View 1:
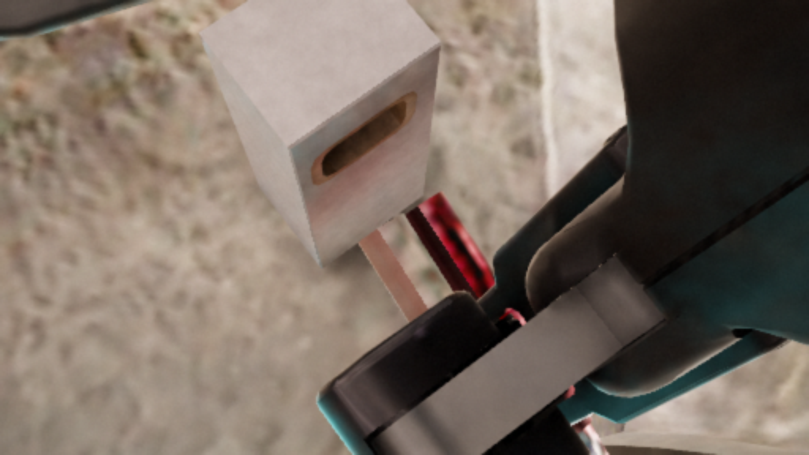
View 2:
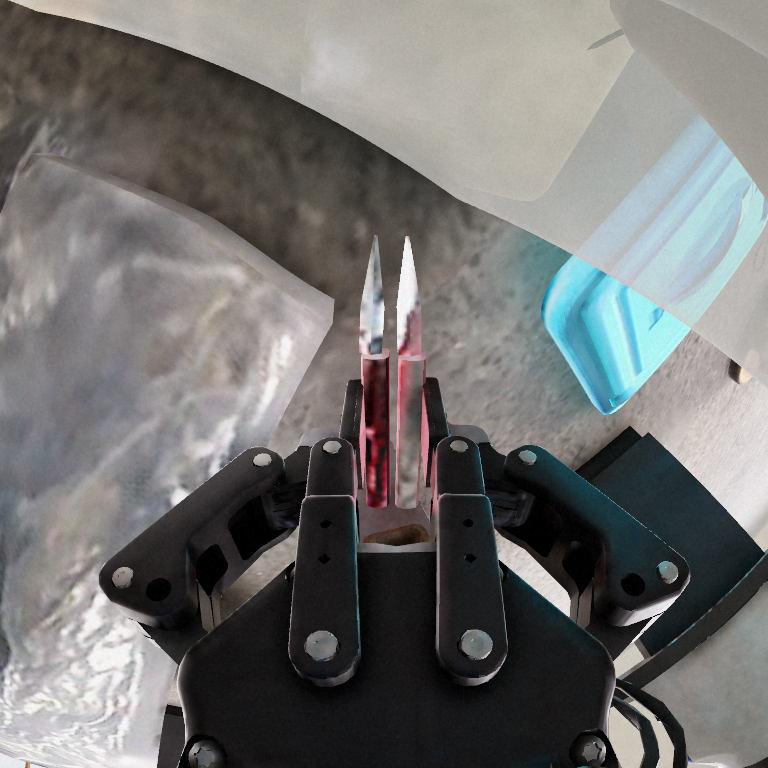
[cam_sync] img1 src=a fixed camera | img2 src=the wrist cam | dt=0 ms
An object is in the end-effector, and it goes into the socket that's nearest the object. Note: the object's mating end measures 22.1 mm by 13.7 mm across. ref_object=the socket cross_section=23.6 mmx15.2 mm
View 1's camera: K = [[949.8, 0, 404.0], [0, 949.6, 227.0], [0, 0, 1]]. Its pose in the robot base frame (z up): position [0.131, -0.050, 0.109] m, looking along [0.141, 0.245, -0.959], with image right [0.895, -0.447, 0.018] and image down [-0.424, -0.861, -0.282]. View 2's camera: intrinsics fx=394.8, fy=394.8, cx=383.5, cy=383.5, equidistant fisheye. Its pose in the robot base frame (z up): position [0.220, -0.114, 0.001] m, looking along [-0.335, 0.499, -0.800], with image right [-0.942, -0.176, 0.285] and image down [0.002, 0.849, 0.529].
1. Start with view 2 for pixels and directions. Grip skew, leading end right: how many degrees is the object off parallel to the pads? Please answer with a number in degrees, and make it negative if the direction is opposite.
0
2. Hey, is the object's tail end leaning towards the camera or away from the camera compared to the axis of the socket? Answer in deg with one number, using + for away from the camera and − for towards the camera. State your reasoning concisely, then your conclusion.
If it were straight, the object would be seen about 40° from end-on
It's seen about 52° from end-on
Its tail end leans 52 - 40 = 12° away from the camera, so its leading end points towards the camera
Answer: 12
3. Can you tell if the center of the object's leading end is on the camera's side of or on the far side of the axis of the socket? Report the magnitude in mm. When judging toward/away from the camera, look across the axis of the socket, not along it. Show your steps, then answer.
View 2: leading end at [392, 498], socket at [398, 545]
View 1: leading end at [399, 216], socket at [364, 139]
Let g be the gap along the axis, d the offset away from view 2's camera, and s the offset to the right in view 2
s ≈ -2.8 mm
In view 2 it looks 20.2 mm out along the axis: 0.54 g + 0.84 d + 0.01 s = 20.2
In view 1 it looks 19.0 mm out along the axis: 0.95 g + 0.26 d - 0.16 s = 19.0
Solving: g = 15.7 mm, d = 14.0 mm
Answer: far side, 14.0 mm
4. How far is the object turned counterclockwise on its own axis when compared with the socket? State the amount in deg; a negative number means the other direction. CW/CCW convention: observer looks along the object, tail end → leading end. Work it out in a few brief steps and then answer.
Across its leading end, its midline runs from [367, 498] to [418, 498]
Matched to the socket, that would run from [367, 503] to [416, 493]
So it's rolled about 18° clockwise
Answer: -18
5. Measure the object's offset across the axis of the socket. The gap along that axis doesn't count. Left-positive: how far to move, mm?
-2.8 mm
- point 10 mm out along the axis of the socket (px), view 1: [391, 173]
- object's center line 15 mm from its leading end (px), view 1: [434, 270]
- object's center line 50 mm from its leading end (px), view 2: [394, 389]
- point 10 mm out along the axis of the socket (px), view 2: [398, 533]
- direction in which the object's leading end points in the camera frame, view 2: [0.00, 0.93, 0.37]
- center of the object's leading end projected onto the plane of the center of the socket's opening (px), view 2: [392, 520]
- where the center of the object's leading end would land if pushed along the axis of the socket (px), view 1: [359, 166]
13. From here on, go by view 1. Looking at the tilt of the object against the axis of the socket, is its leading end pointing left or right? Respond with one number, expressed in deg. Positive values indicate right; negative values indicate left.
6
